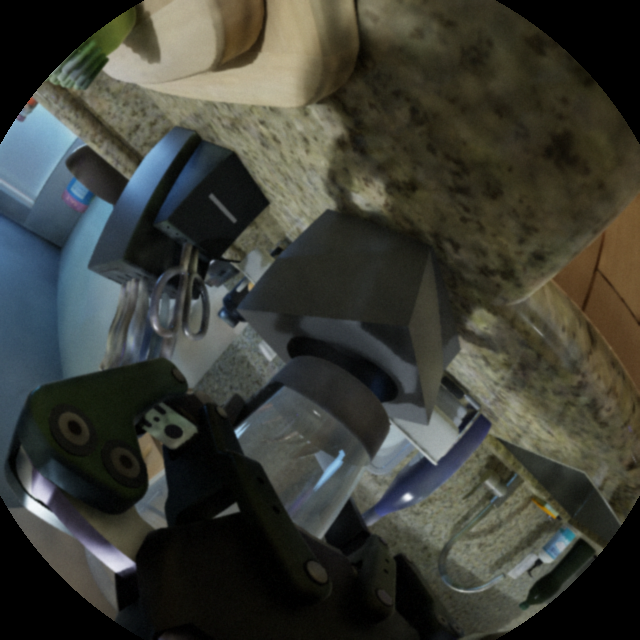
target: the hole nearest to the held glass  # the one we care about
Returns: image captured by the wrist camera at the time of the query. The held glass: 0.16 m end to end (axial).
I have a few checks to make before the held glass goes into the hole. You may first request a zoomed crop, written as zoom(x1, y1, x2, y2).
zoom(220, 280, 480, 540)
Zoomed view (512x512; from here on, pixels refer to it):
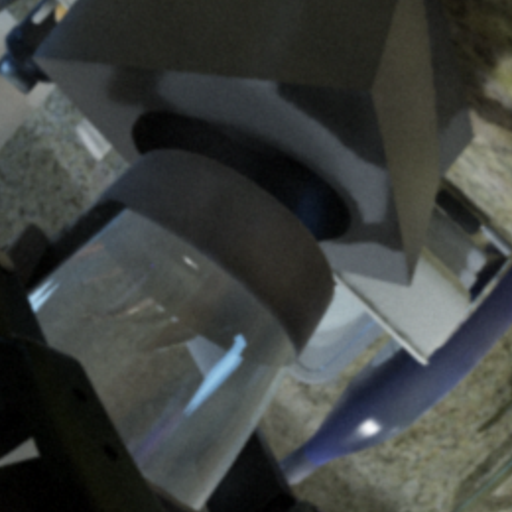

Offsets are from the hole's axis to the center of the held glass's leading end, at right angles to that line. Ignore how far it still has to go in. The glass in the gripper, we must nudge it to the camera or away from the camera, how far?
Away from the camera, 6 mm.

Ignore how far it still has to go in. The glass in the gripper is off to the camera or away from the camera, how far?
To the camera, 6 mm.

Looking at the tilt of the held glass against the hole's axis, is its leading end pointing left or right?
Right

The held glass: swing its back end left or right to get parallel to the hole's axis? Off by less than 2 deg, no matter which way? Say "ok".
Right

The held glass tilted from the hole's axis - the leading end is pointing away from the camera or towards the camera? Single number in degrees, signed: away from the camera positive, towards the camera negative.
9

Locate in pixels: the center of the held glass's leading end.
(233, 233)

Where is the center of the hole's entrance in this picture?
(236, 186)

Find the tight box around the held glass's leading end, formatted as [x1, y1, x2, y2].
[143, 145, 336, 303]

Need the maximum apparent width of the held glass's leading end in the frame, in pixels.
230 px

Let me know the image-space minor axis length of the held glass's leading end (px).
94 px

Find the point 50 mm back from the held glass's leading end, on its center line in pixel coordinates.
(128, 358)

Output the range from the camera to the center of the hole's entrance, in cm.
16.6 cm

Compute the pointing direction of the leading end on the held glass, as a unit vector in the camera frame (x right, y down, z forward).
[0.60, -0.58, 0.55]

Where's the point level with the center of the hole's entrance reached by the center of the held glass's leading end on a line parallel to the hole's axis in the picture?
(254, 187)
